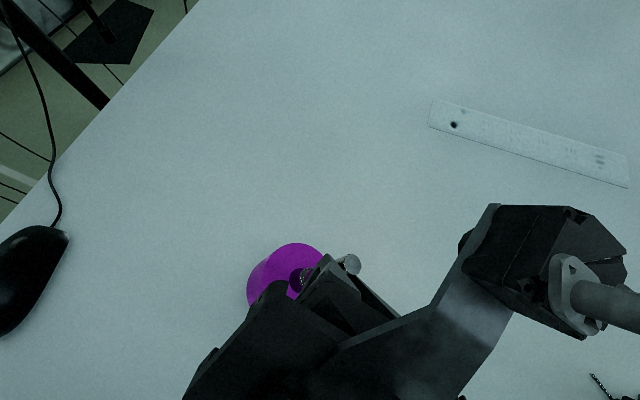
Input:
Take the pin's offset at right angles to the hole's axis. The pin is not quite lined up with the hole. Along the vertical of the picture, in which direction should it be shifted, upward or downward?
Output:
Upward
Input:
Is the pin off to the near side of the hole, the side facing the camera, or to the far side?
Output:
near
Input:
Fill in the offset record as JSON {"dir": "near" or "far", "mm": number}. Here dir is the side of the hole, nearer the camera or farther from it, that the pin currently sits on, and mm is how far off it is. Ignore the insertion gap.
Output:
{"dir": "near", "mm": 1.7}
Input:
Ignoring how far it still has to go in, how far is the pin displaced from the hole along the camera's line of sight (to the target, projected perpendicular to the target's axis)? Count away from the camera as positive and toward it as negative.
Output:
-1.7 mm
